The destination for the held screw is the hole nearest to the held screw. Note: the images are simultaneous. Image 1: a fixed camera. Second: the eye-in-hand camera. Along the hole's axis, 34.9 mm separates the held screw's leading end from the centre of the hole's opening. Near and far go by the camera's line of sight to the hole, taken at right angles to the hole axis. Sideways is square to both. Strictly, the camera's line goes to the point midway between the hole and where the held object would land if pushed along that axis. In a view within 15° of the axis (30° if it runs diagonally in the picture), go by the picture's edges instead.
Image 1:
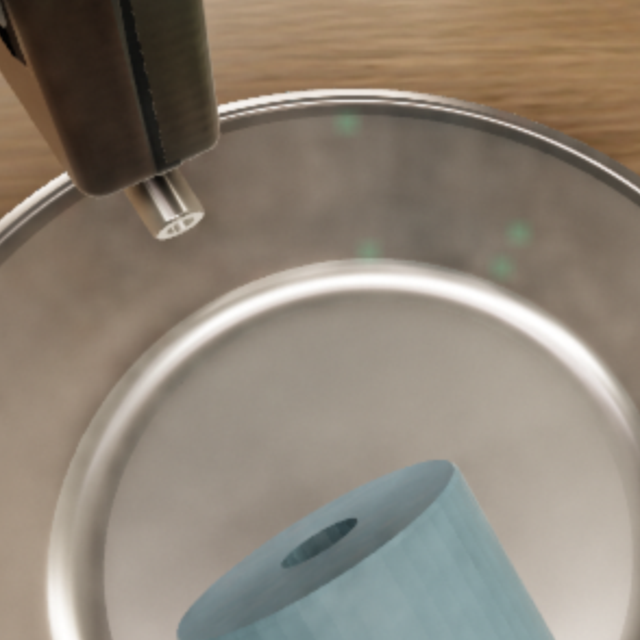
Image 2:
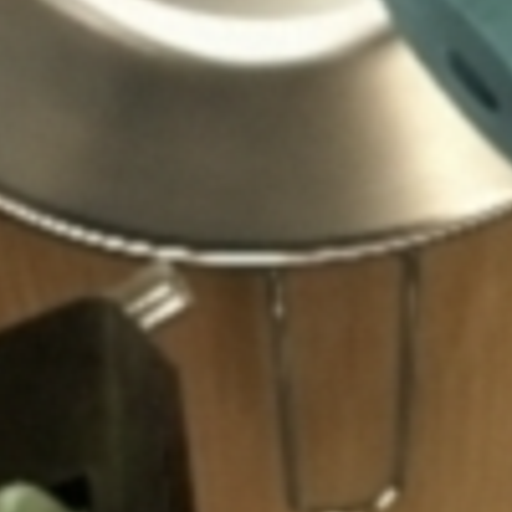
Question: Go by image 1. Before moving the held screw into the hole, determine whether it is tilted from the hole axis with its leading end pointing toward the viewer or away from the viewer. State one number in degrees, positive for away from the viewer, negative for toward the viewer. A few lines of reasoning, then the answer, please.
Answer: If it were straight, the held screw would be seen about 96° from end-on
It's seen about 105° from end-on
Its tail end leans 105 - 96 = 9° away from the viewer, so its leading end points toward the viewer
Answer: -9
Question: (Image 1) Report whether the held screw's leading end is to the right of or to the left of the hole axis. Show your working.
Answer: Leading end at [180, 225], hole at [319, 542]
Gap along the axis ≈ 34.9 mm
Pushed straight in, it lands at [353, 520]
Its miss has a component of 40.3 px to the right
Scale that way ≈ 10.08 px/mm
Offset = 40.3 / 10.08 = 4.0 mm
Answer: Right
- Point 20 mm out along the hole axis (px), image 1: [220, 374]
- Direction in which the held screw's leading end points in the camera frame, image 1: [0.54, 0.84, -0.01]
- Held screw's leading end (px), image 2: [177, 282]
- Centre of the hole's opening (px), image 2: [469, 79]
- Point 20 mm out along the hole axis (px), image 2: [315, 208]
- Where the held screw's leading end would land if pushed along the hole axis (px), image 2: [456, 53]
